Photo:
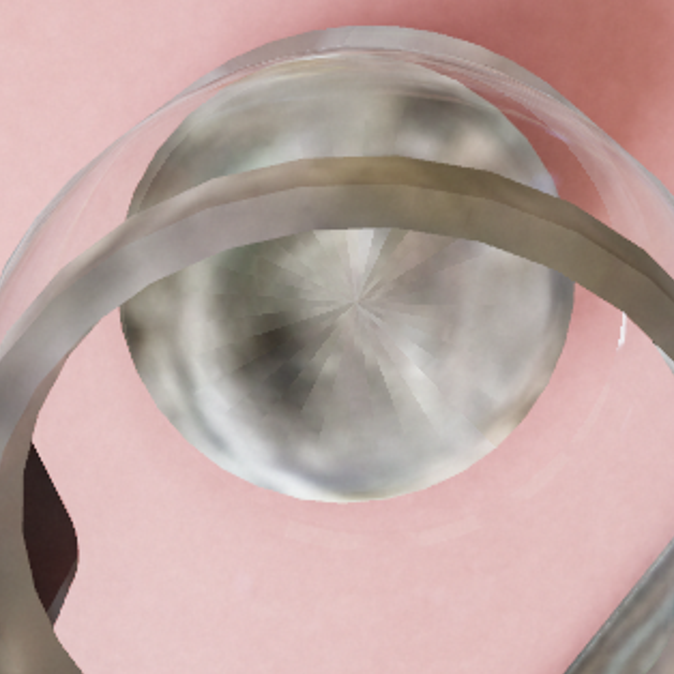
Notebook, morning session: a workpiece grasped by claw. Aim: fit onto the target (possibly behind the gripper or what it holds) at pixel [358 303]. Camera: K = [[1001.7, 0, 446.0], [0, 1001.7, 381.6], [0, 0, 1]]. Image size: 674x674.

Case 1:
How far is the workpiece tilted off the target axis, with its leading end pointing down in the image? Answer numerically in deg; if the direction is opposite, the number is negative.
-6
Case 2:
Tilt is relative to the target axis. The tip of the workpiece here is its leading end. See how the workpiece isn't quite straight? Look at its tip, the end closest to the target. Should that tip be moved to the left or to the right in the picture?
Left
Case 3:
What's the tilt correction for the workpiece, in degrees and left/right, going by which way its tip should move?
5° left
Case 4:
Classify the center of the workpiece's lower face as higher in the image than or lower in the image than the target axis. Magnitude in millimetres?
higher, 1 mm
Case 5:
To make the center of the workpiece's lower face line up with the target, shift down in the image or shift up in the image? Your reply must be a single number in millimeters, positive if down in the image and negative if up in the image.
1
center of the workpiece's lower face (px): (377, 317)
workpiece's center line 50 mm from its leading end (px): (373, 505)
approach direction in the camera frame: [-0.15, -0.31, 0.94]
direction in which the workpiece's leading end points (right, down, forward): [-0.06, -0.40, 0.91]
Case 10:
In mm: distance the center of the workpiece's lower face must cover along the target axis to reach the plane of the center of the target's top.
Unclear from nearly end-on: roughly 3 to 19 mm. A side view would help.
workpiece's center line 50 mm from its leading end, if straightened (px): (424, 454)
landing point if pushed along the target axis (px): (370, 297)
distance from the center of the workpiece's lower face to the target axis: 2 mm
